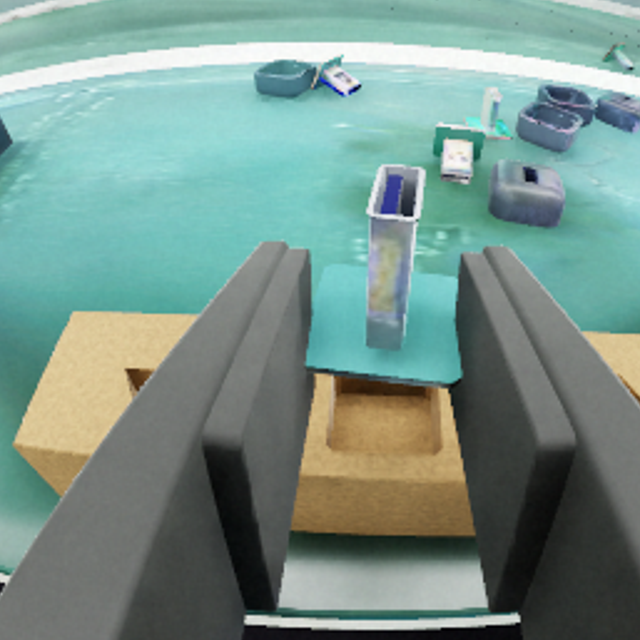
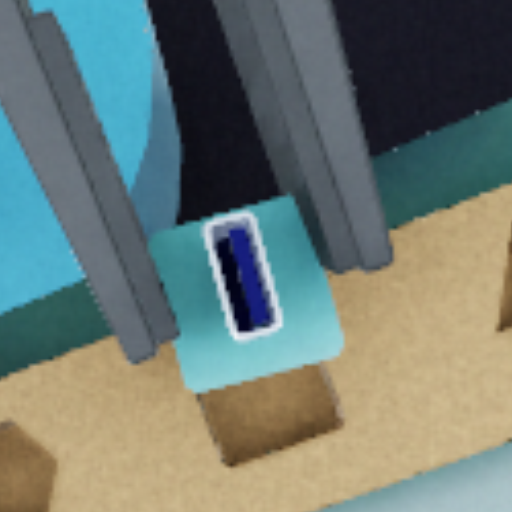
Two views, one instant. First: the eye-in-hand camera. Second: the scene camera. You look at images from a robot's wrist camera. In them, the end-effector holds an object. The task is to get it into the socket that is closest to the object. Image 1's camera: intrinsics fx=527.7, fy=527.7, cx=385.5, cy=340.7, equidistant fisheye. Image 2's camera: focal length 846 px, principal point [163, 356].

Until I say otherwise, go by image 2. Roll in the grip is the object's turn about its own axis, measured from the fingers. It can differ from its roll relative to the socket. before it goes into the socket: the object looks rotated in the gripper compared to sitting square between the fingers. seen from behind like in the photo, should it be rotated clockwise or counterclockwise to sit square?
counterclockwise
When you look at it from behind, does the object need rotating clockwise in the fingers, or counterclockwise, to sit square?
counterclockwise
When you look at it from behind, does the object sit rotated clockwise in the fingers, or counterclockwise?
clockwise
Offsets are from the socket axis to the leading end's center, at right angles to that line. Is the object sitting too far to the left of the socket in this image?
Yes
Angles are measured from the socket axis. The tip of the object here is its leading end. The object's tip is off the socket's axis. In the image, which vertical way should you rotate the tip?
Down
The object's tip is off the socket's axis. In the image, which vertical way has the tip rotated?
Up
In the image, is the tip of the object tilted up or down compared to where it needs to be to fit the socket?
up
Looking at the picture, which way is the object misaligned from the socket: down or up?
Up
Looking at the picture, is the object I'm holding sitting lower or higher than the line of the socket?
higher
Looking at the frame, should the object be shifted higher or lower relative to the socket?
Lower
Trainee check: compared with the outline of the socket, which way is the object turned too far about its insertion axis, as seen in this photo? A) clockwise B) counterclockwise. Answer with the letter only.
A
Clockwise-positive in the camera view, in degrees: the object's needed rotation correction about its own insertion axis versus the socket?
-6°
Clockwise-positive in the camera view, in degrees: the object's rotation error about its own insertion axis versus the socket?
6°
